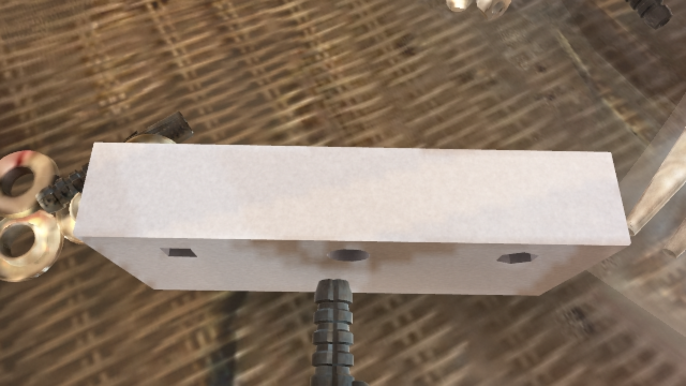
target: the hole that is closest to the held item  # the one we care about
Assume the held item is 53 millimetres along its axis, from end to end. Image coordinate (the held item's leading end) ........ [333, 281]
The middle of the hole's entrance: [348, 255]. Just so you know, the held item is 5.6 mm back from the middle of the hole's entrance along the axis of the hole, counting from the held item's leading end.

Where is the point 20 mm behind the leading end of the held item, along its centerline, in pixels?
[332, 370]
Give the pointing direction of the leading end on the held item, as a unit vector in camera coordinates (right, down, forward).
[0.01, -0.91, 0.41]
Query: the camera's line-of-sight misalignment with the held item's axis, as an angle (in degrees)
76°
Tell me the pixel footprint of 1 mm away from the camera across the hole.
1.2
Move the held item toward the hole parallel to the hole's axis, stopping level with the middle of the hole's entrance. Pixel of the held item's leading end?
[334, 258]
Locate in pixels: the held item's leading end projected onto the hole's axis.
[348, 278]
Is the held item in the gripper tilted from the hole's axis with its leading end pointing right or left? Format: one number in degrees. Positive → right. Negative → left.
0
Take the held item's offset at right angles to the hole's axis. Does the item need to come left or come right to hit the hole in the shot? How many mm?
Right, 3.5 mm
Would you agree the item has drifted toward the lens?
No
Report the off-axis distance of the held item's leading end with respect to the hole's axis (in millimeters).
4.5 mm
